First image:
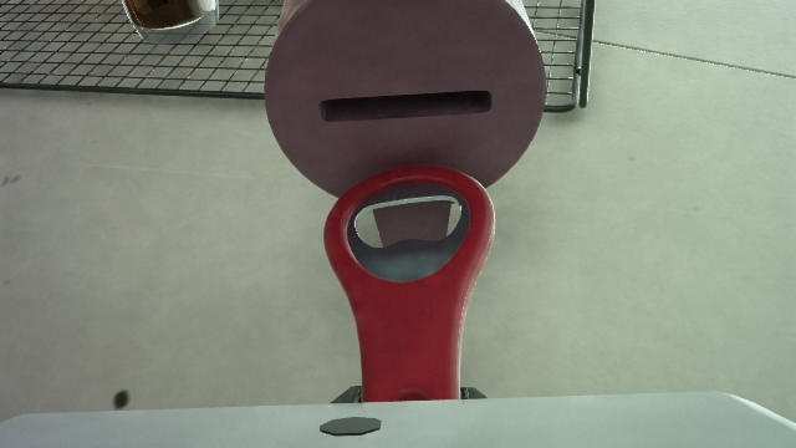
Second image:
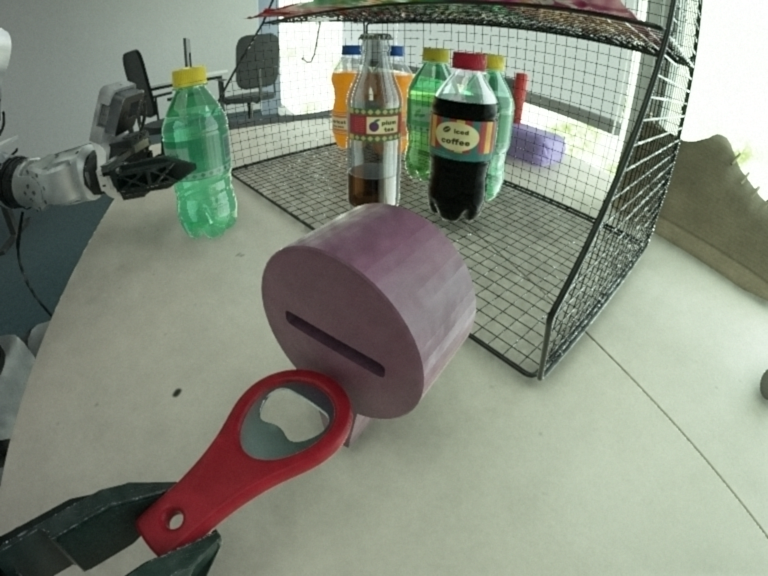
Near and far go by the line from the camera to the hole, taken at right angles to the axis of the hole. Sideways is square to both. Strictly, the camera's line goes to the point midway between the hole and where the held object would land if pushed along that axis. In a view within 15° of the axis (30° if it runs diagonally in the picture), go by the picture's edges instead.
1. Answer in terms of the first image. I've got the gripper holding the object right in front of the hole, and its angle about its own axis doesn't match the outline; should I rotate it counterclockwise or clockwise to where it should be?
Rotate it 6° clockwise.

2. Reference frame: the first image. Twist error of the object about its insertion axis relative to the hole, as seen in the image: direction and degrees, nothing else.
counterclockwise 6°

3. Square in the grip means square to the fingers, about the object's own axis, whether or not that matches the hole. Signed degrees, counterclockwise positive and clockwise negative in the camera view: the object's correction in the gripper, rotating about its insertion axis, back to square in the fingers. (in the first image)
-6°

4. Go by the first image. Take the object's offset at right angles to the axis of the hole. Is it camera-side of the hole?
No.

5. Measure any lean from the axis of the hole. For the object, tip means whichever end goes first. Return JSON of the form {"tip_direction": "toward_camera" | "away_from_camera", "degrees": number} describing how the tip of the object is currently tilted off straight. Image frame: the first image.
{"tip_direction": "toward_camera", "degrees": 2}

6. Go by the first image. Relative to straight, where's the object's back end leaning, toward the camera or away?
It's leaning away from the camera.

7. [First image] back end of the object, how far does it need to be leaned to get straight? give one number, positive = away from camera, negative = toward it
-2°
